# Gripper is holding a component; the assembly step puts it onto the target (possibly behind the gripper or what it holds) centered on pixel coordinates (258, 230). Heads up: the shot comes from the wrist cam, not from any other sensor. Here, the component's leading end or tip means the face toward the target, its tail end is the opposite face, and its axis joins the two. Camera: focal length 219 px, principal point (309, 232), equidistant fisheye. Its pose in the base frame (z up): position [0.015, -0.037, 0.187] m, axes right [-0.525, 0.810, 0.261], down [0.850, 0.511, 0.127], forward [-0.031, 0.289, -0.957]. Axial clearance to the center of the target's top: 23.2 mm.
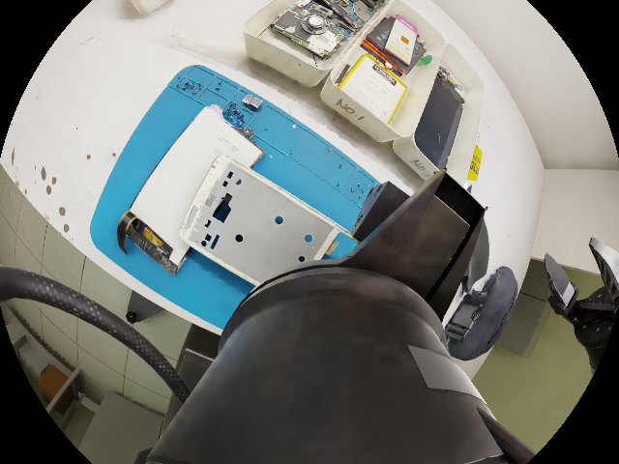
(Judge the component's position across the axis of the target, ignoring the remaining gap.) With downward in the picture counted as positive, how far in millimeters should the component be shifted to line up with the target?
-8 mm
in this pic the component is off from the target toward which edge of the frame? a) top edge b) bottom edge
b
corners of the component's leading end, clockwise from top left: (221, 151), (379, 251), (329, 319), (178, 235)
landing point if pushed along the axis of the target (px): (275, 239)
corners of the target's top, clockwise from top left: (190, 58), (425, 223), (332, 369), (85, 239)
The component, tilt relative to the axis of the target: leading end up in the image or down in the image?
up
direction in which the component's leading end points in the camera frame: [-0.10, -0.22, 0.97]
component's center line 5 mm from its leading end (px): (278, 246)
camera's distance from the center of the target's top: 18.7 cm
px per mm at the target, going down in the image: 1.2
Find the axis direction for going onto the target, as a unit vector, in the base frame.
[0.00, 0.00, -1.00]
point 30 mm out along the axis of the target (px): (259, 235)
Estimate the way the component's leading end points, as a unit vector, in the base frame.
[-0.16, 0.09, -0.98]
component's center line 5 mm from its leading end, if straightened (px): (279, 245)
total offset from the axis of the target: 17 mm
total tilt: 11°
